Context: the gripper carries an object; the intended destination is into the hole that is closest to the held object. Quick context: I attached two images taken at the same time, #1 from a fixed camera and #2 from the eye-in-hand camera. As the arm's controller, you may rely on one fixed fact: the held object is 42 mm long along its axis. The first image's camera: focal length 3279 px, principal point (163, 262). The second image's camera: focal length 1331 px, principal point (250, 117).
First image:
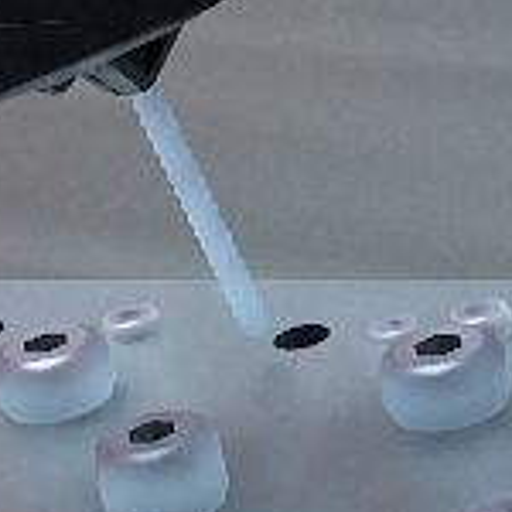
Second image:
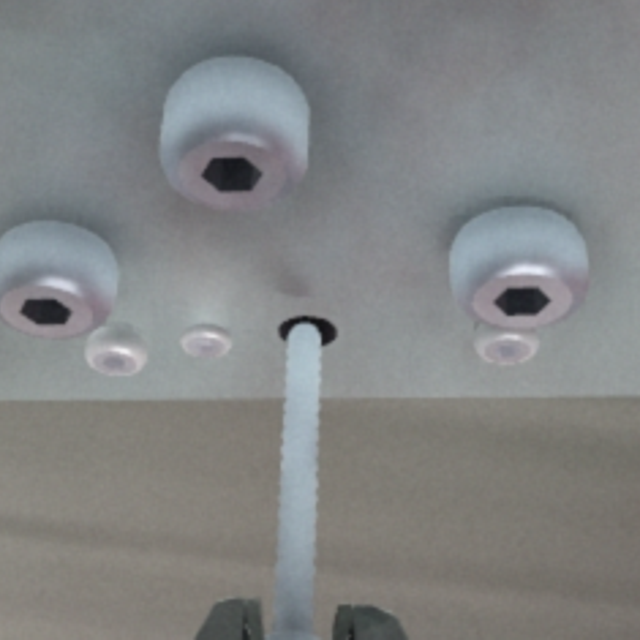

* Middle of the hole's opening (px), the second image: (307, 332)
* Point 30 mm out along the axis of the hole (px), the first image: (243, 72)
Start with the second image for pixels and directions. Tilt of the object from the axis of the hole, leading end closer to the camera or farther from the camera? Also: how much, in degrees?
18 degrees farther
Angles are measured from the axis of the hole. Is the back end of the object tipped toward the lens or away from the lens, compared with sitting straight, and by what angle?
Toward the lens, 18°
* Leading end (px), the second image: (304, 333)
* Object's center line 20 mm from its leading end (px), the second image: (298, 487)
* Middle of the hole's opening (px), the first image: (301, 337)
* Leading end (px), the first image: (257, 326)
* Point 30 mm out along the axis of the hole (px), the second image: (298, 619)
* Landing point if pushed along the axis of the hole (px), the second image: (306, 291)
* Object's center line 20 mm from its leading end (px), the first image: (187, 181)
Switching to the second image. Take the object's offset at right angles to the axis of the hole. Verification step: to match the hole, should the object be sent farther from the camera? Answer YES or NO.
YES
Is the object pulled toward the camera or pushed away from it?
pulled
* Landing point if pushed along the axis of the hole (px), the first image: (267, 370)
